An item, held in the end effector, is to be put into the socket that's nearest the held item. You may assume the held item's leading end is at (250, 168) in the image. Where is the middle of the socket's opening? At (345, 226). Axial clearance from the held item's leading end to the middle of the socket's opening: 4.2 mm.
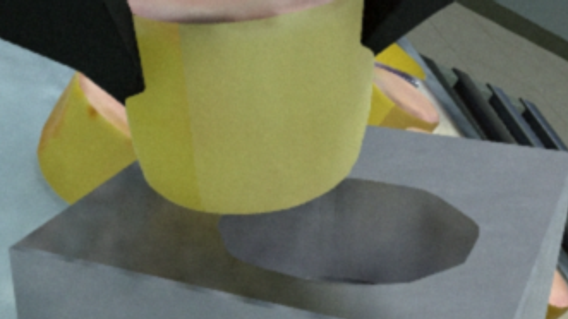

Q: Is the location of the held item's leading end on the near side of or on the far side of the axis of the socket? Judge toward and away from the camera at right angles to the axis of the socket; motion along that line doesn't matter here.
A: far side
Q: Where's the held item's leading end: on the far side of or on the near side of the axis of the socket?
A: far side
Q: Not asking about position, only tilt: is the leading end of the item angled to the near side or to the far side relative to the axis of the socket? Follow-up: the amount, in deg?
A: far side, 7°
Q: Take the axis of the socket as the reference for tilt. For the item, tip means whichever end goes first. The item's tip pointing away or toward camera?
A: away
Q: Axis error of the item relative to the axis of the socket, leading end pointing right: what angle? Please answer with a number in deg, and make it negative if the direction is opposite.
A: 4
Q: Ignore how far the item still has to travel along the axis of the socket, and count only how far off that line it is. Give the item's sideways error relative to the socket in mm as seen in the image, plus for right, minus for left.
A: -16 mm
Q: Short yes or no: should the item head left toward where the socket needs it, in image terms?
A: No
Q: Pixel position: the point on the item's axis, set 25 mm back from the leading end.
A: (241, 22)
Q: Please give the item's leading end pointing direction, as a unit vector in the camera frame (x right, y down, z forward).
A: [0.11, 0.79, 0.60]
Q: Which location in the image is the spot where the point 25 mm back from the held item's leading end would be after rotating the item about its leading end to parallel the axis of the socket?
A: (252, 16)
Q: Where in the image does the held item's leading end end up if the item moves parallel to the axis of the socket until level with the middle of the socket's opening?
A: (249, 191)
